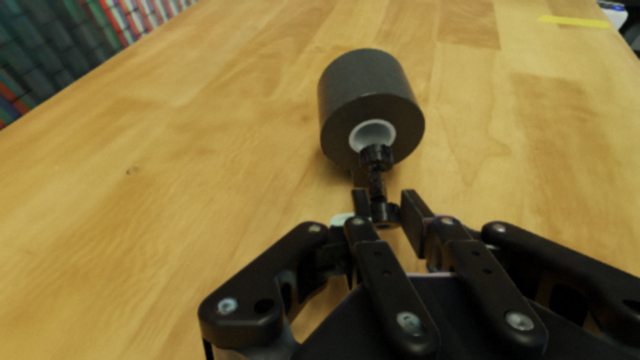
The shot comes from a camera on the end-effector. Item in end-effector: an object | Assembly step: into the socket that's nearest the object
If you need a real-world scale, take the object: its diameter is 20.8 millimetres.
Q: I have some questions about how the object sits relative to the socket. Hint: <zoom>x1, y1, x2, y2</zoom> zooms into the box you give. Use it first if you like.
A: <zoom>270, 80, 440, 250</zoom>
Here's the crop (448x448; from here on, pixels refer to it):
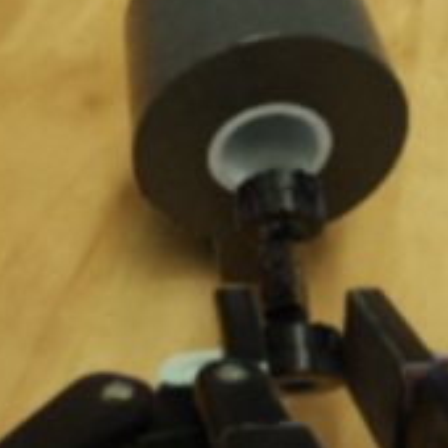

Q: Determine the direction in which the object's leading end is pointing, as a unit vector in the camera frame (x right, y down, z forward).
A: [-0.01, -0.91, 0.42]

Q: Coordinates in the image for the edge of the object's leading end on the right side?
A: (322, 182)

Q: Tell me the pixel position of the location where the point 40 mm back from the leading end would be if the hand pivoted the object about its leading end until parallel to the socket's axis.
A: (310, 325)

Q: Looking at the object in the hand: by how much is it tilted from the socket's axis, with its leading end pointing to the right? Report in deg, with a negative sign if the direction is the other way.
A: +7

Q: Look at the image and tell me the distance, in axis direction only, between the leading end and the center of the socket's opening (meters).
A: 0.0060 m

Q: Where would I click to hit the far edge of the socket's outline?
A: (277, 186)

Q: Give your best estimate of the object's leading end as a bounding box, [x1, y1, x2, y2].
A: [234, 166, 321, 210]

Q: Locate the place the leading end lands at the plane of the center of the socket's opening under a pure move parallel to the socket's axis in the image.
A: (273, 172)

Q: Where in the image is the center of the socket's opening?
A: (269, 153)

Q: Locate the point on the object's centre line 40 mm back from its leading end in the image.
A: (293, 348)

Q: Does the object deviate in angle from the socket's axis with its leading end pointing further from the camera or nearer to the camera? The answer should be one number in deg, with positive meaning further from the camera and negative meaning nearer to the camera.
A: -14

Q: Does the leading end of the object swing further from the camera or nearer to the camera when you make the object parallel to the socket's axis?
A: Further

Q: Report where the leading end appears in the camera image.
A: (277, 189)

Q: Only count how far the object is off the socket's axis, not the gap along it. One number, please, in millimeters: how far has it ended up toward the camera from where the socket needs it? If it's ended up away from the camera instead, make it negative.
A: -6.6 mm

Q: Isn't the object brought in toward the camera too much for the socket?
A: No
